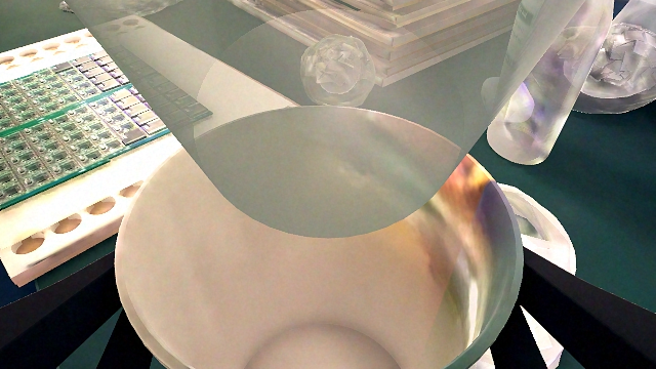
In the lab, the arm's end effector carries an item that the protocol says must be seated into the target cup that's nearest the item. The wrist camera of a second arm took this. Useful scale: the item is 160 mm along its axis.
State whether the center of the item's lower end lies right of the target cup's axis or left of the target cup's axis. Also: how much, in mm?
right, 1.8 mm
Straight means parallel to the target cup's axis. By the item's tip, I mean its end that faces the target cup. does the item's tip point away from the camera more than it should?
yes
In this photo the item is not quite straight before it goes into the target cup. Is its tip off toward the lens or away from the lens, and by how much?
Away from the lens, 23°
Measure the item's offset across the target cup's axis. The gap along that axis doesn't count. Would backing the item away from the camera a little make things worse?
Yes
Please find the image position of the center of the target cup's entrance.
x=320, y=210
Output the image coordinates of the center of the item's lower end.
x=328, y=108
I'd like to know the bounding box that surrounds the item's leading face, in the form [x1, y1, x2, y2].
[193, 8, 464, 238]
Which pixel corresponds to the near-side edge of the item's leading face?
x=331, y=238
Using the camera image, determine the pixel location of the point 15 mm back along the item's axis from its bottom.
x=327, y=55
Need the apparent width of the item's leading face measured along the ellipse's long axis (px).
272 px
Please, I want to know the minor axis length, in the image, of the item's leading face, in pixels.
229 px
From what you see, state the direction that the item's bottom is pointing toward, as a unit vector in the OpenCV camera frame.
[0.01, 0.41, 0.91]
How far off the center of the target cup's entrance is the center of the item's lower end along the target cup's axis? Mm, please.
24.6 mm
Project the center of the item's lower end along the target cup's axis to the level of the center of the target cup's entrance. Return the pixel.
x=328, y=200
